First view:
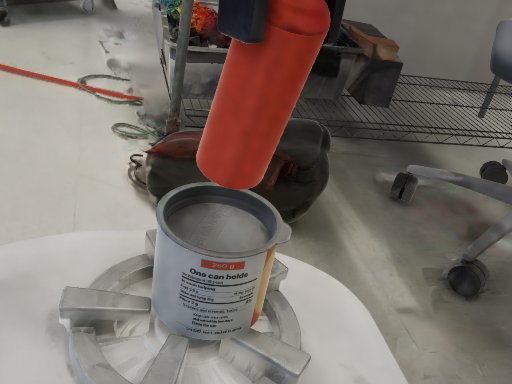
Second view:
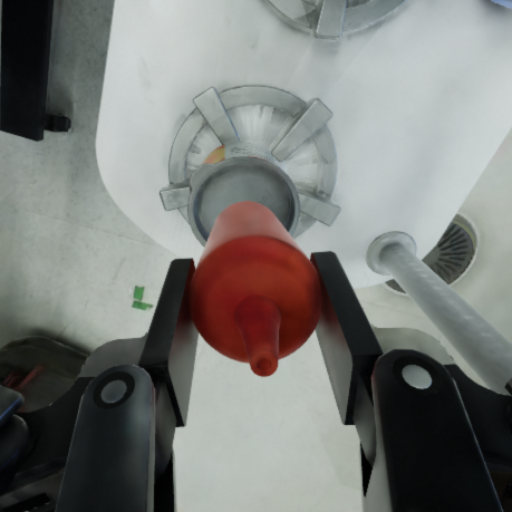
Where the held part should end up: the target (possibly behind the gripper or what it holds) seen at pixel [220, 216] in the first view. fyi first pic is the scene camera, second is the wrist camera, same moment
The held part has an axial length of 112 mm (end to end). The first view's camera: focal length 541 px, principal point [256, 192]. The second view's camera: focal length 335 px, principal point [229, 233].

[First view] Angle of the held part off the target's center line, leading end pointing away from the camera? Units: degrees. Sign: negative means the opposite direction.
11
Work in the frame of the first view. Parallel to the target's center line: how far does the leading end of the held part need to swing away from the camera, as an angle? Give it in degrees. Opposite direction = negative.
-11
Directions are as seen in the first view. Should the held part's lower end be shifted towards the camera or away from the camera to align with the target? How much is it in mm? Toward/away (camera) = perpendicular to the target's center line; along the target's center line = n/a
away, 0.3 mm
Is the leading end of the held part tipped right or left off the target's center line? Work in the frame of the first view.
left
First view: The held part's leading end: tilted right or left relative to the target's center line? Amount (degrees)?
left, 8°
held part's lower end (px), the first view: [229, 166]
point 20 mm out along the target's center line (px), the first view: [226, 183]
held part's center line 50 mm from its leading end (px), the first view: [261, 81]
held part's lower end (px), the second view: [246, 234]
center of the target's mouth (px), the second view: [243, 212]
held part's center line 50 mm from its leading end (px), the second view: [250, 263]
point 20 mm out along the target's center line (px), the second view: [245, 226]
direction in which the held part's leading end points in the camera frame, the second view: [0.02, -0.20, 0.98]
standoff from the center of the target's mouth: 30.3 mm
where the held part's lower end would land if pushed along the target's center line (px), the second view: [244, 212]
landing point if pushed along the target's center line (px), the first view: [220, 216]
